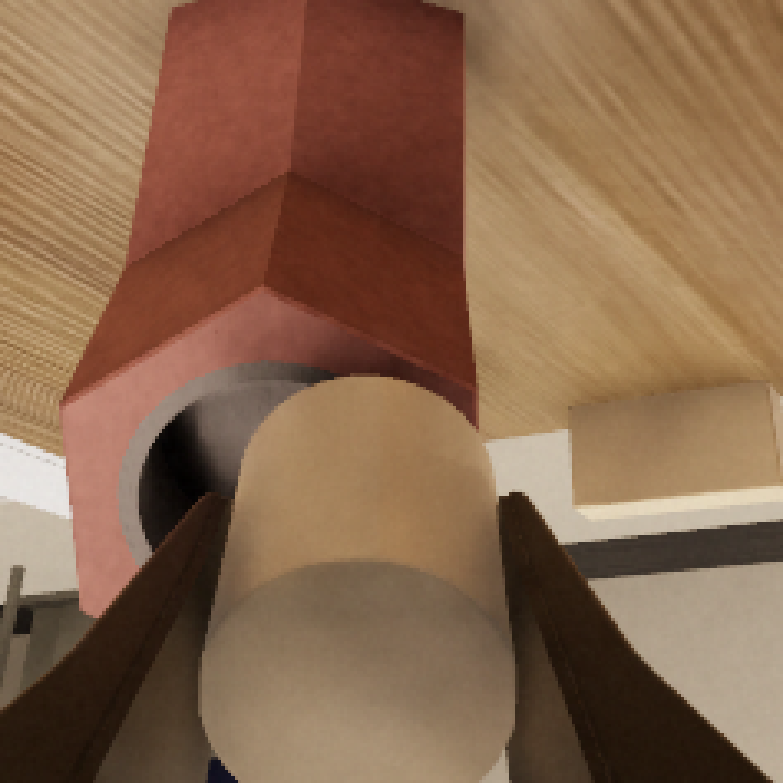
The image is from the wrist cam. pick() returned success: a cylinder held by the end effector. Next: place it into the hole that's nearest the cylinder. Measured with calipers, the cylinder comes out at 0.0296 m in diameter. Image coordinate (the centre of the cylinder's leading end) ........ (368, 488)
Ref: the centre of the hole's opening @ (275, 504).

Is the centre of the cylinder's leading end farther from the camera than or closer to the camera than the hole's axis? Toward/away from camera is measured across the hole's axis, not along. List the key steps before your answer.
Leading end at (368, 488), hole at (275, 504)
Gap along the axis ≈ 7.2 mm
Pushed straight in, it lands at (369, 451)
Its miss has a component of 58.5 px closer to the camera
Scale that way ≈ 7.35 px/mm
Offset = 58.5 / 7.35 = 8.0 mm
Final answer: Closer
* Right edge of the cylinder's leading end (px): (497, 498)
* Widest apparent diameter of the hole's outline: 274 px
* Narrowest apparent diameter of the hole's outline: 239 px
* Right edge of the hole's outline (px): (413, 513)
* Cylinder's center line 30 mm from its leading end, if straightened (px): (360, 693)
